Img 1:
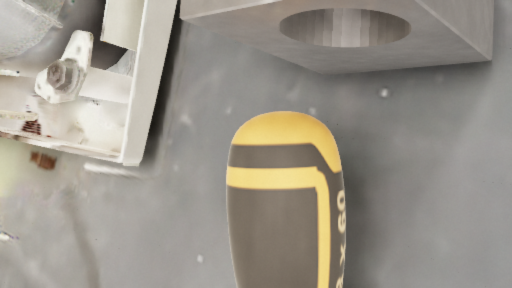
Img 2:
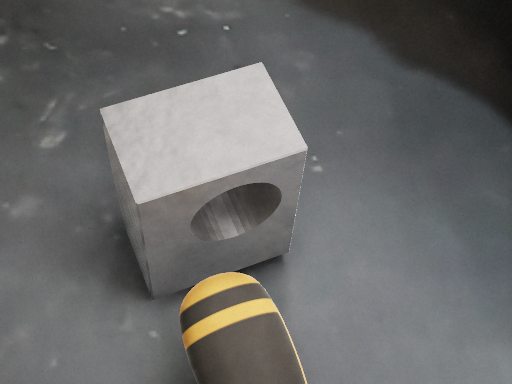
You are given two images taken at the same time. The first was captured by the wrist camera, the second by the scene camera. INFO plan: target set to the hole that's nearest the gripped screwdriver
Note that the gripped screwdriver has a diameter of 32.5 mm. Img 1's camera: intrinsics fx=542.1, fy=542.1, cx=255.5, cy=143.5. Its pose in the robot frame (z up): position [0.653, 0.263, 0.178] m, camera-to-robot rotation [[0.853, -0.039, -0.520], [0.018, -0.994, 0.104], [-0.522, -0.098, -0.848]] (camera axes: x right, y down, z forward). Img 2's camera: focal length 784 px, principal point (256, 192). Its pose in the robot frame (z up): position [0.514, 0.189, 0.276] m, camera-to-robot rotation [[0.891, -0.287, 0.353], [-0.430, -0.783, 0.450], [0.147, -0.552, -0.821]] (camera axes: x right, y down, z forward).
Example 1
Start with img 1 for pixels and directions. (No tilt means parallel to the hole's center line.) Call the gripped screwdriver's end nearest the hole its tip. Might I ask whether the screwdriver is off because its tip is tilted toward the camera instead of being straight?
Yes
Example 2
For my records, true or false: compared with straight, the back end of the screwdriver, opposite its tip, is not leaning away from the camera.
False
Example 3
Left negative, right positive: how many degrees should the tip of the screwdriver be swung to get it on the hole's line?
4.8°
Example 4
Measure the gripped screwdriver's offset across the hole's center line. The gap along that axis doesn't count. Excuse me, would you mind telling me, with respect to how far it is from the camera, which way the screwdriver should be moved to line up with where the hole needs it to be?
Nearer the camera
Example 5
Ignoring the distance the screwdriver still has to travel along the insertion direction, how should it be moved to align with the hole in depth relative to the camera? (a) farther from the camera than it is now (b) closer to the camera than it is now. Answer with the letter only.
b
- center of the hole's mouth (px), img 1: (343, 29)
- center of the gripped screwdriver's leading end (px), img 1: (281, 111)
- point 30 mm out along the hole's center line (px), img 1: (337, 145)
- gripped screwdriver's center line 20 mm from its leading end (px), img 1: (283, 184)
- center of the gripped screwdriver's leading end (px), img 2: (211, 278)
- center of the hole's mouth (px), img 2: (236, 212)
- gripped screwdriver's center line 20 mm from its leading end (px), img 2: (233, 336)
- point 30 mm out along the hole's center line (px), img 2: (270, 287)
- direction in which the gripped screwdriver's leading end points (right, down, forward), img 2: [-0.37, -0.87, 0.33]
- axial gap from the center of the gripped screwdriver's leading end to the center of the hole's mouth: 20.9 mm
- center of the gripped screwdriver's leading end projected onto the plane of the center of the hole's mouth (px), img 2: (189, 226)
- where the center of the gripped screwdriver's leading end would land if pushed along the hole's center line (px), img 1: (285, 36)
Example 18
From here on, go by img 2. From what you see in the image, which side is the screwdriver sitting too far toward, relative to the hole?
The left
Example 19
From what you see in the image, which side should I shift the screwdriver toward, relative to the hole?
The right
